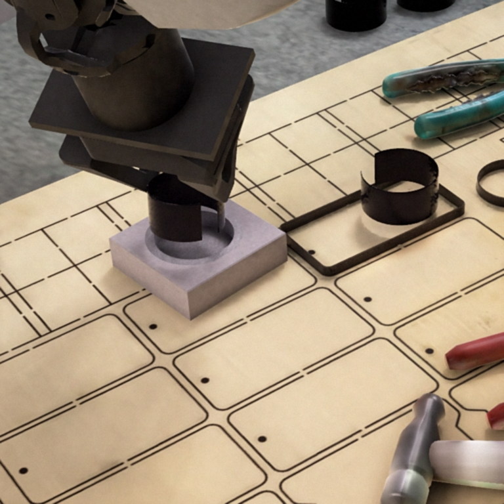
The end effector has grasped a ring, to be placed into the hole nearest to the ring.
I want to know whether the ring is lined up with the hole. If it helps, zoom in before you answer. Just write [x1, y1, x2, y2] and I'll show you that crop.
[90, 110, 280, 300]
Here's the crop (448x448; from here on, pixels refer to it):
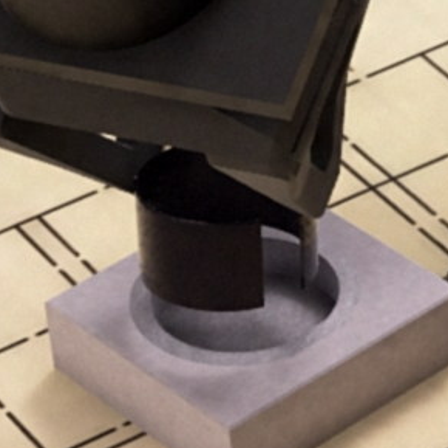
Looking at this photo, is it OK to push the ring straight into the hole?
No. Tilt the ring's rear end 3 degrees left and 6 degrees closer to the camera, pivoting on its leading end. Shift the ring 3.2 mm right and 1.5 mm farther from the camera. Then guide it straight in.
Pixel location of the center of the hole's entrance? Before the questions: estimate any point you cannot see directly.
[245, 293]
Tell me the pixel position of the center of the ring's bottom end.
[228, 265]
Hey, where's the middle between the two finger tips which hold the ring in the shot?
[236, 183]
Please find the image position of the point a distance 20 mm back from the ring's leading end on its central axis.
[225, 193]
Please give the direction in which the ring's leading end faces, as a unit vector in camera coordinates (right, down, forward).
[0.01, 0.86, 0.52]
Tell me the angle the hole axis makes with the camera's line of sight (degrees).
53 degrees
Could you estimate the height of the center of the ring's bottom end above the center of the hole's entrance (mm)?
10.0 mm
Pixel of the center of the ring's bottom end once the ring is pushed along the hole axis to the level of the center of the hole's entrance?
[232, 298]
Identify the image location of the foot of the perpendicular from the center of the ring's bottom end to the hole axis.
[241, 260]
